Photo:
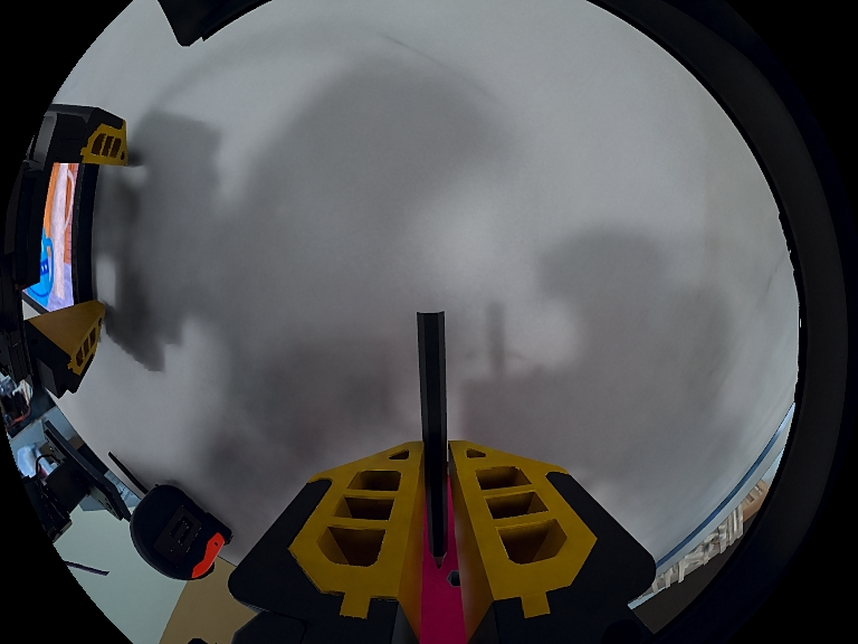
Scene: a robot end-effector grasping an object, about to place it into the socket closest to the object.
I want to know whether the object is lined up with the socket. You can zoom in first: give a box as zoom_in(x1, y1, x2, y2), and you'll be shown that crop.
zoom_in(390, 510, 510, 630)
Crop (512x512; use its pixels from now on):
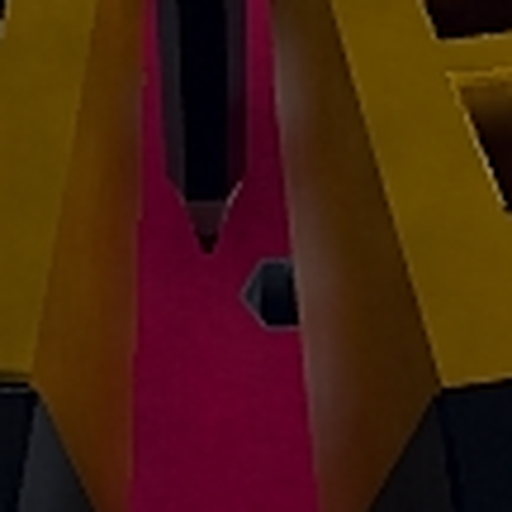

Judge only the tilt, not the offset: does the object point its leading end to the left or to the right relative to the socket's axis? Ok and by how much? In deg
Right, 1 degree

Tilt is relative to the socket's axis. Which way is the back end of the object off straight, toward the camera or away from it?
Away from the camera, by 9°.

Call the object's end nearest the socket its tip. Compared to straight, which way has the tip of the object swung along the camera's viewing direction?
Toward the camera

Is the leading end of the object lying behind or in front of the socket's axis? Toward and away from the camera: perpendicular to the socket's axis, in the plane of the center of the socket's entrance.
Behind
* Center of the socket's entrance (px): (288, 292)
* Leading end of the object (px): (208, 249)
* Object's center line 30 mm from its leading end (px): (202, 55)
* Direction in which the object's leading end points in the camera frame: [0.04, 0.99, 0.14]
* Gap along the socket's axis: 4.8 mm
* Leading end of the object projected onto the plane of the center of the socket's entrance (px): (208, 268)
